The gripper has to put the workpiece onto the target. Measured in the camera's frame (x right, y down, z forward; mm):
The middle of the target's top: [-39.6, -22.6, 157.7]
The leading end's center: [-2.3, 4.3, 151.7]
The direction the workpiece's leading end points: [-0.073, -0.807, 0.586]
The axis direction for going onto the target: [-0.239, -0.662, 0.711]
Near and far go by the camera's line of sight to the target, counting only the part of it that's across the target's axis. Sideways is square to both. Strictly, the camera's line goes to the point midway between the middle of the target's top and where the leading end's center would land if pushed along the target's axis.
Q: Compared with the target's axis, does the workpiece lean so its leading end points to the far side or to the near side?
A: Near side
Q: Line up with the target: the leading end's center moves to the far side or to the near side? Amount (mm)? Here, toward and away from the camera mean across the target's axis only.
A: 18.1 mm to the near side
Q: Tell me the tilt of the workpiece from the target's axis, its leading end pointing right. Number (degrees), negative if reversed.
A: 10
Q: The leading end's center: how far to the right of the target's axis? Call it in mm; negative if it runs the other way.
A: 29.4
